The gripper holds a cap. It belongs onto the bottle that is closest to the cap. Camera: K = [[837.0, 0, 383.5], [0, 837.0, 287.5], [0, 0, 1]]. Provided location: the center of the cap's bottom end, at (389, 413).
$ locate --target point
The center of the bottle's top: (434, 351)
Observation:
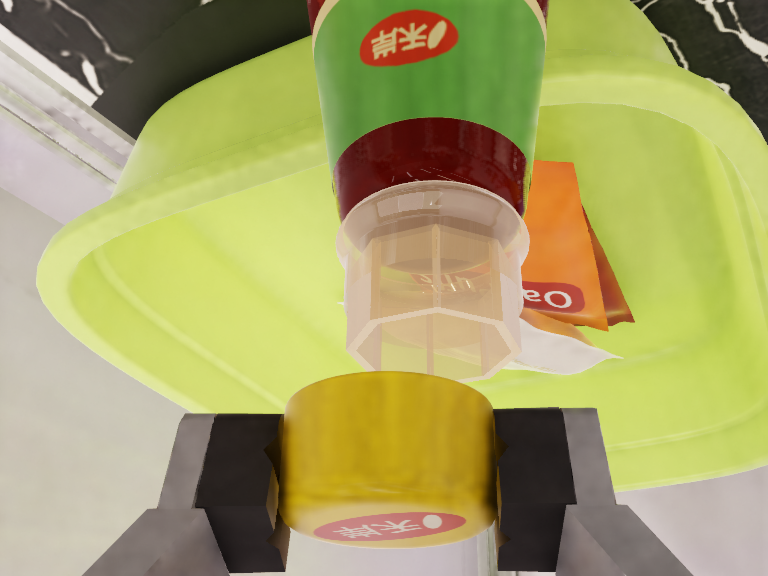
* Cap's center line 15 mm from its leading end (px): (388, 513)
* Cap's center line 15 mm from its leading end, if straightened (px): (387, 512)
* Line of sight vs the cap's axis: 68°

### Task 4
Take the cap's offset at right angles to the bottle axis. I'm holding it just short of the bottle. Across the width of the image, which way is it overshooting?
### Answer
To the left.

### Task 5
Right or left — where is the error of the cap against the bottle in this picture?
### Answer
Left
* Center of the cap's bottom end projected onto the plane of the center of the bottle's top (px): (389, 371)
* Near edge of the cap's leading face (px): (386, 369)

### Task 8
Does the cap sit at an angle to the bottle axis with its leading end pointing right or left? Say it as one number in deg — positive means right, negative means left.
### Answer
0

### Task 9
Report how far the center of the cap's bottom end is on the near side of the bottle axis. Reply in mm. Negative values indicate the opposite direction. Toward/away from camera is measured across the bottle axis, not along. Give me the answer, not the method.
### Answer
-7

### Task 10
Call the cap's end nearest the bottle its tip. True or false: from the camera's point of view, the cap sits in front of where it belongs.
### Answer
False
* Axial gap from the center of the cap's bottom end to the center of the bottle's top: 7 mm
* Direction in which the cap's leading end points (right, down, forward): [0.01, -0.86, 0.50]

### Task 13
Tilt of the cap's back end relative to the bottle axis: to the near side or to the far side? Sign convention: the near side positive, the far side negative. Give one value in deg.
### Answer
-1

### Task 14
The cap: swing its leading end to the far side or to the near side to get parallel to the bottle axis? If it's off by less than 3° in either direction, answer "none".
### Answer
none
